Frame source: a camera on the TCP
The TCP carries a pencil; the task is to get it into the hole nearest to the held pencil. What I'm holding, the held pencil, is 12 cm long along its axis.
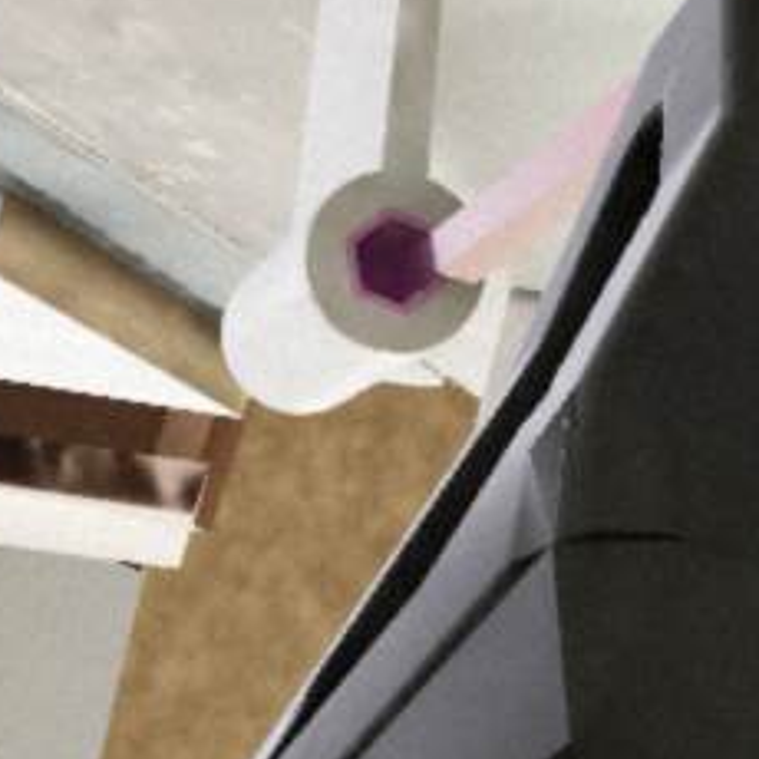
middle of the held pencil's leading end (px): [438, 267]
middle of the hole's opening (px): [397, 261]
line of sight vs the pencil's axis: 21.7 deg
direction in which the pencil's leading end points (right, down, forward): [-0.41, 0.29, 0.87]
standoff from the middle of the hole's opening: 0.9 mm
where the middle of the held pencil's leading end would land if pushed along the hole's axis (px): [436, 268]
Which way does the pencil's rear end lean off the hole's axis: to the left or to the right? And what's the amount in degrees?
2.1 deg right
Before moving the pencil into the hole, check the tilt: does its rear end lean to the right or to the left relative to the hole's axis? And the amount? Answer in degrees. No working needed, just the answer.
2.1 deg right
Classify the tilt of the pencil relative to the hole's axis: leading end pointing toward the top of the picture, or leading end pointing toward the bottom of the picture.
down
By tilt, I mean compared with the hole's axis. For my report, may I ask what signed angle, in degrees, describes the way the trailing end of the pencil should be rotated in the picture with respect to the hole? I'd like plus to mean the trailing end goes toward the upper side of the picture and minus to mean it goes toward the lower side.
-1.9°
